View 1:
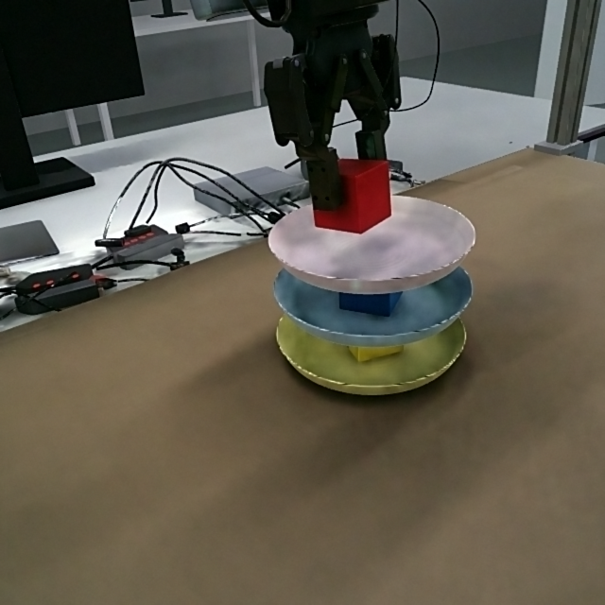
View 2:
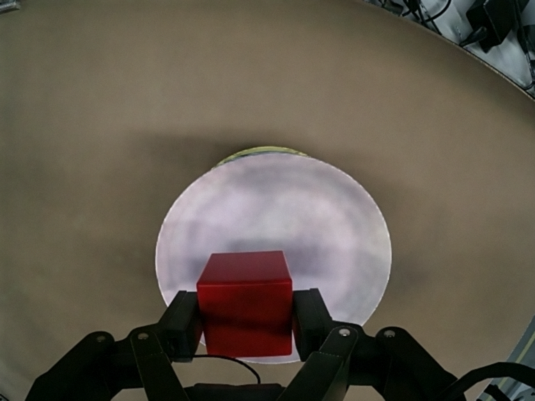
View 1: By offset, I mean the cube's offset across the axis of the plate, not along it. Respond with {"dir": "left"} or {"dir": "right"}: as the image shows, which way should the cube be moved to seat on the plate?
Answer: {"dir": "right"}

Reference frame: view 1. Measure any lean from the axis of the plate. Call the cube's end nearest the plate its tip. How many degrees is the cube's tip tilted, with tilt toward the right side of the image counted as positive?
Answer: 4.4°

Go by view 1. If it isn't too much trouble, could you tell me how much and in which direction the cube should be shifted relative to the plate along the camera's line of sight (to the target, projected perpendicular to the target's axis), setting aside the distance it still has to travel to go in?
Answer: 13.5 mm away from the camera

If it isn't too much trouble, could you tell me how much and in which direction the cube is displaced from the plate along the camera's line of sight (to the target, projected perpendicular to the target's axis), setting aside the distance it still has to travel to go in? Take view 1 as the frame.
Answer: 13.5 mm toward the camera

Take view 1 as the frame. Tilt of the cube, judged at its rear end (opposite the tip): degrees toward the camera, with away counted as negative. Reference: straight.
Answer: -4.1°

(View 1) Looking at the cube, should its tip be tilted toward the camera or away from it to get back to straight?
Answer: away
